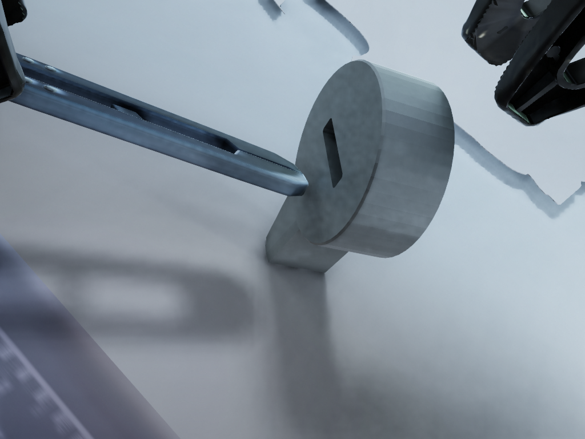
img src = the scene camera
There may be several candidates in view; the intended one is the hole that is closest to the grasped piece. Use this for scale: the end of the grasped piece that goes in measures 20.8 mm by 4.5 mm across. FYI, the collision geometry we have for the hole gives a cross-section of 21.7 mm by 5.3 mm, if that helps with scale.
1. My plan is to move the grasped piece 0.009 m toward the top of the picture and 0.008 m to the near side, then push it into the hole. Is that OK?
No. Swing the grasped piece's rear end 6° toward the bottom of the picture and 5° to the far side, pivoting on its leading end. Twist it 25° clockwise, as seen from its rear end. Then make that move, and push it straight in.
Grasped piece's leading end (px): (300, 180)
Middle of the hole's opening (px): (332, 152)
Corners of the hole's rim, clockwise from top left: (331, 116), (343, 176), (333, 189), (322, 130)
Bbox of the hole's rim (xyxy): [322, 116, 343, 189]
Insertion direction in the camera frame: [0.90, 0.19, 0.38]
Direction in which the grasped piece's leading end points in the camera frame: [0.84, 0.28, 0.47]
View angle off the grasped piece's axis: 63°
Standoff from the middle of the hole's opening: 0.003 m
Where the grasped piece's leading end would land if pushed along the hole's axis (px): (311, 183)
